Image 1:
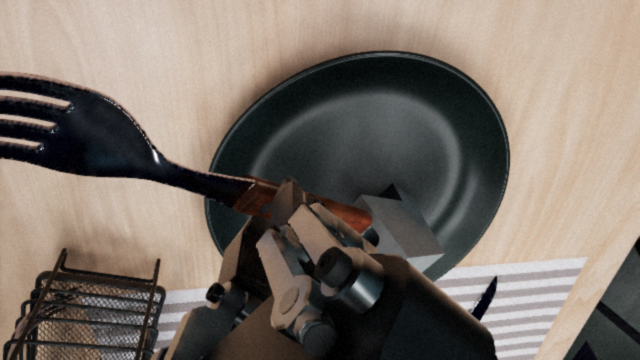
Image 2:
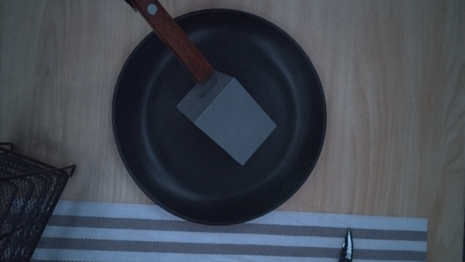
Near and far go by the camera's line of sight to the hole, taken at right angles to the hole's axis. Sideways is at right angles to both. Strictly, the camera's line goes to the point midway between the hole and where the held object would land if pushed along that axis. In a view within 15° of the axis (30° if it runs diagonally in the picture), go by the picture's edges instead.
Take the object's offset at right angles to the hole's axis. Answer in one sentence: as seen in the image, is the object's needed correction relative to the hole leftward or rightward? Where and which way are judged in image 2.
Its needed correction is leftward.
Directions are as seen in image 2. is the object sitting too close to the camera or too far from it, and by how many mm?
too far from the camera, 8.6 mm
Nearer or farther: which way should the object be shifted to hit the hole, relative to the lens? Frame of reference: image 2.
Nearer
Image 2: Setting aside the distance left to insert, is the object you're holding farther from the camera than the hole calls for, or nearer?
Farther
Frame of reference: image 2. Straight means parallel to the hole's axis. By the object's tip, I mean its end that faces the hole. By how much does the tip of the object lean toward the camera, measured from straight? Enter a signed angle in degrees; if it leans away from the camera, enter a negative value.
4°
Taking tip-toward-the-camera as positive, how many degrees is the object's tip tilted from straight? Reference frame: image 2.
4 degrees
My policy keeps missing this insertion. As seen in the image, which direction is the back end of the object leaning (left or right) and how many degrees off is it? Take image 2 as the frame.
Right, 4 degrees
